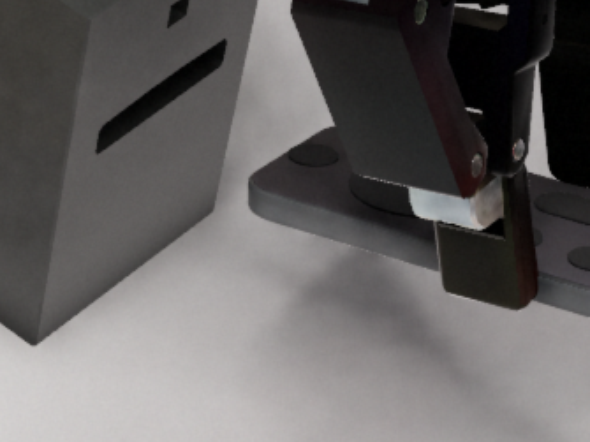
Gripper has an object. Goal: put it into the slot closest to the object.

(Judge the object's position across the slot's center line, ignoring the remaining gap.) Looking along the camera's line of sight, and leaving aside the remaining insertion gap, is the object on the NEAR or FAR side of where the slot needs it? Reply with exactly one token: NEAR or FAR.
FAR
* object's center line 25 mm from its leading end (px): x=376, y=190
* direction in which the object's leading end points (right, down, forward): [-0.80, -0.23, 0.56]
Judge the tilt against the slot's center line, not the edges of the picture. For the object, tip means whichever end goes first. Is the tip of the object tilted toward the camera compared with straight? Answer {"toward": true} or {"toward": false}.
{"toward": false}
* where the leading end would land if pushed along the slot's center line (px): x=177, y=91
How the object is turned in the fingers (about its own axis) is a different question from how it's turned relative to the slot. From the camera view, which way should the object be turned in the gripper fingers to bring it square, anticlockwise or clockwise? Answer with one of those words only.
anticlockwise
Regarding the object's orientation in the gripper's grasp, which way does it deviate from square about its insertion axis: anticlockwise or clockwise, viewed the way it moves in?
Clockwise
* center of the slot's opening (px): x=162, y=94
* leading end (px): x=285, y=163
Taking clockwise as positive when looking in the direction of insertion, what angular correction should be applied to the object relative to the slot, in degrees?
-11°
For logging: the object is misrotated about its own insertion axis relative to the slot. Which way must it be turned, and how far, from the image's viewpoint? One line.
counterclockwise 11 degrees
